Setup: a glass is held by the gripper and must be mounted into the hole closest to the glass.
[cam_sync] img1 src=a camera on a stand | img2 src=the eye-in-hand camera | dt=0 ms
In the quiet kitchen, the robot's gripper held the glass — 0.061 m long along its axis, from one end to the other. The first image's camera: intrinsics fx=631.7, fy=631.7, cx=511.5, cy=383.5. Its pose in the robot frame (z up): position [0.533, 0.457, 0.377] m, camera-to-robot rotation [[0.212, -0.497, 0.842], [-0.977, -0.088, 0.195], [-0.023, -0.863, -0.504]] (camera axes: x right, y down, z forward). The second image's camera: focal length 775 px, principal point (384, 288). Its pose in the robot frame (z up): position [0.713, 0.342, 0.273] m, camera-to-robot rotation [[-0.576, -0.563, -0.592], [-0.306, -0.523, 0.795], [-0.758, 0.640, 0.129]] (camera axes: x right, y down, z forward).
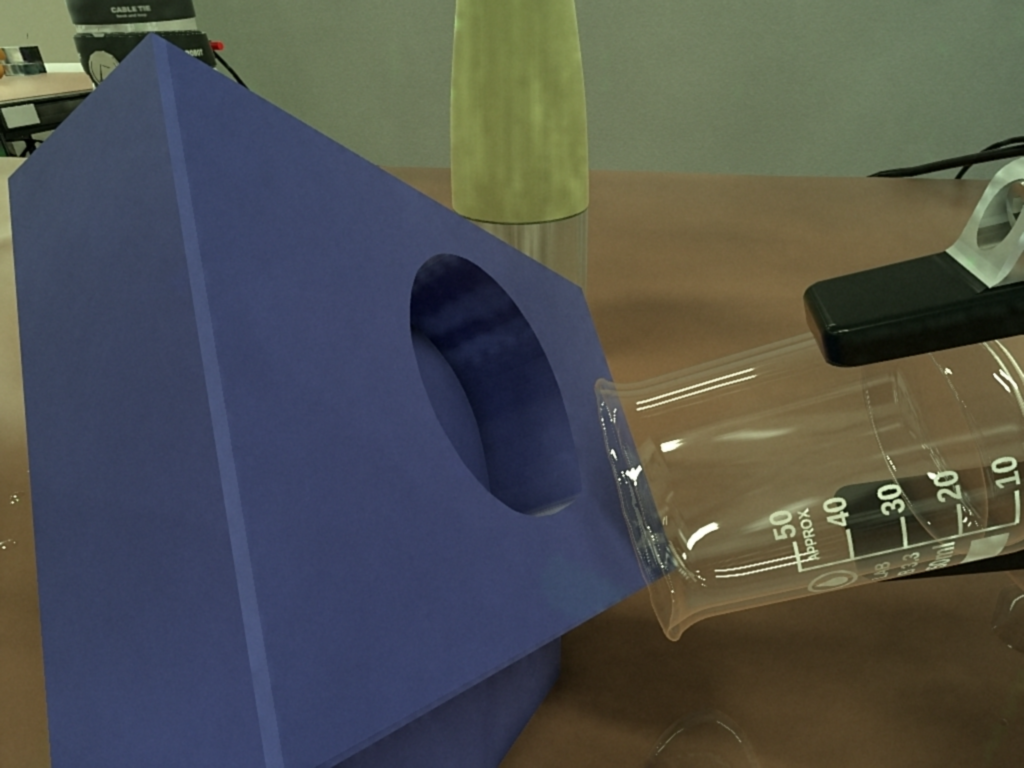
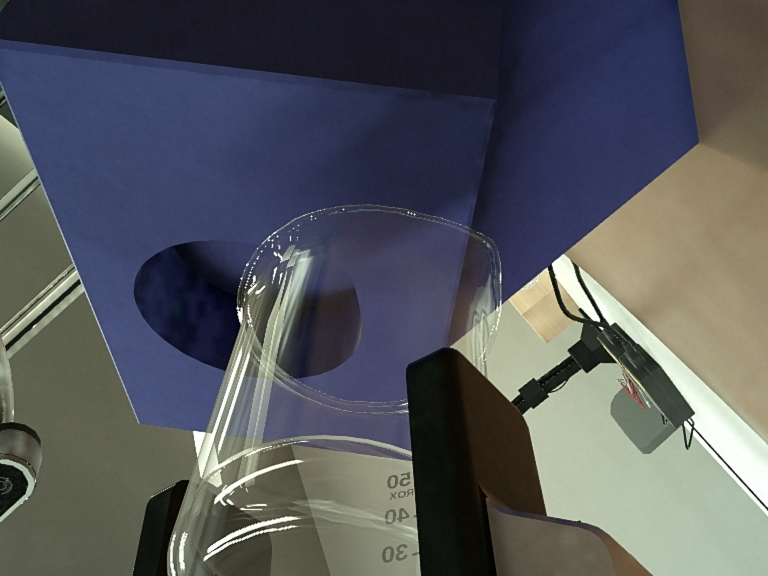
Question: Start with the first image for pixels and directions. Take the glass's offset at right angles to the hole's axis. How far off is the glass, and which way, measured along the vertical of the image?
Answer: 29.0 mm toward the bottom
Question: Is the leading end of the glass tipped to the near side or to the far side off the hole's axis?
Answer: near side
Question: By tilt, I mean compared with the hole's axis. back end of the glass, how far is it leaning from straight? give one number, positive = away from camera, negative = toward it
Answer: +15°
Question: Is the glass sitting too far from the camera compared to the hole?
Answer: Yes
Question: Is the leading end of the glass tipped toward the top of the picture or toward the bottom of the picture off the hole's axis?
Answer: up
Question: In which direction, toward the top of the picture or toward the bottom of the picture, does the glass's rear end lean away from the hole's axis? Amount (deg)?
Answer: 5 degrees down
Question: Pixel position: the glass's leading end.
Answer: (634, 513)
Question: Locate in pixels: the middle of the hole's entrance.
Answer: (508, 390)
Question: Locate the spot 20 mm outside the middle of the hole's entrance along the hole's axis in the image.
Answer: (608, 346)
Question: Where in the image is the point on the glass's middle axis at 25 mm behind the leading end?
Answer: (769, 479)
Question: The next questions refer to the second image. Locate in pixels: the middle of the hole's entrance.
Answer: (255, 315)
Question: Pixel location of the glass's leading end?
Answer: (377, 311)
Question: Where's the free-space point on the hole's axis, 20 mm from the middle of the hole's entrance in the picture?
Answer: (233, 396)
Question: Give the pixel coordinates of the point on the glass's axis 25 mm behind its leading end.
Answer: (366, 406)
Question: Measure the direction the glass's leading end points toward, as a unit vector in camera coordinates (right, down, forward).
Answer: [0.06, -0.59, 0.80]
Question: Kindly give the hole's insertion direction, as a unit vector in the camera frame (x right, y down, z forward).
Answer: [0.12, -0.78, 0.62]
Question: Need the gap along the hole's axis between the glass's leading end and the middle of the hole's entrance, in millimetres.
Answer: 8.6
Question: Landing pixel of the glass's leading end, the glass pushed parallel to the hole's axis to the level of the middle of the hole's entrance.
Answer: (382, 275)
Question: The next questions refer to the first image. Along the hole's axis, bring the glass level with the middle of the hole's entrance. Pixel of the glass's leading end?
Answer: (593, 526)
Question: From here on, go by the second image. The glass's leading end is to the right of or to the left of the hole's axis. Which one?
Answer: right
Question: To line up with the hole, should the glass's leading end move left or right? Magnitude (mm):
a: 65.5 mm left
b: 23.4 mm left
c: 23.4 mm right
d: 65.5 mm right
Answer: b
